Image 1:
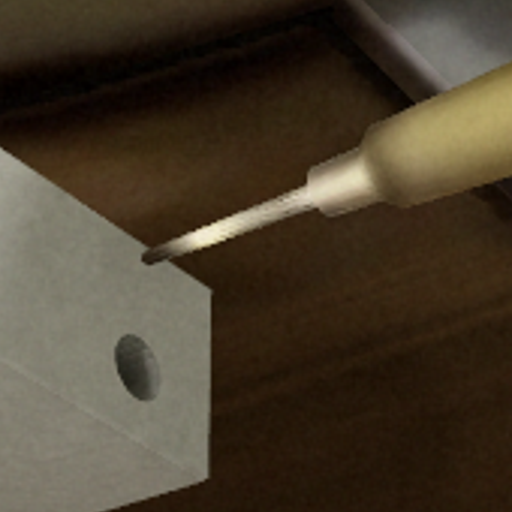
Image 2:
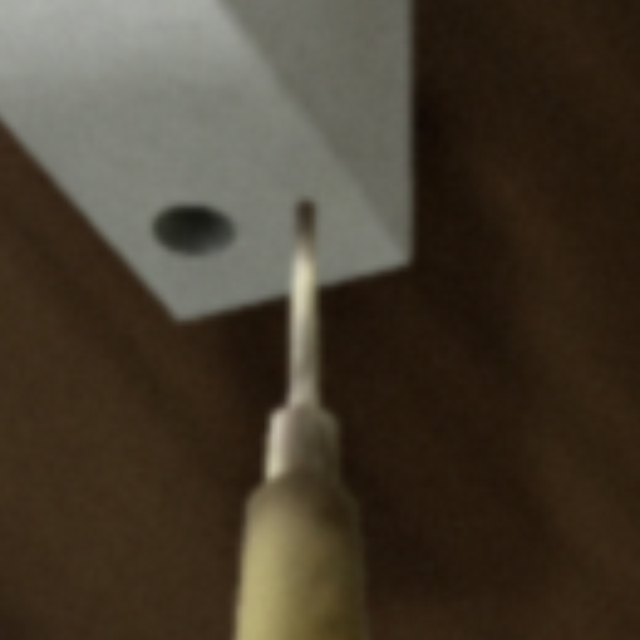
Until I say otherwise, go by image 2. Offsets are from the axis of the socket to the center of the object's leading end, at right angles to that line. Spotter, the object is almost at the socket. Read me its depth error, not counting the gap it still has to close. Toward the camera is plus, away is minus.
+5 mm

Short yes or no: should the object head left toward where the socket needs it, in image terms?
Yes

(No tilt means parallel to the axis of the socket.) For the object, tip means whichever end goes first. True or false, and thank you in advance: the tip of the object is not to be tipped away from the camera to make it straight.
False

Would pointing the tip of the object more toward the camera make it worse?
Yes
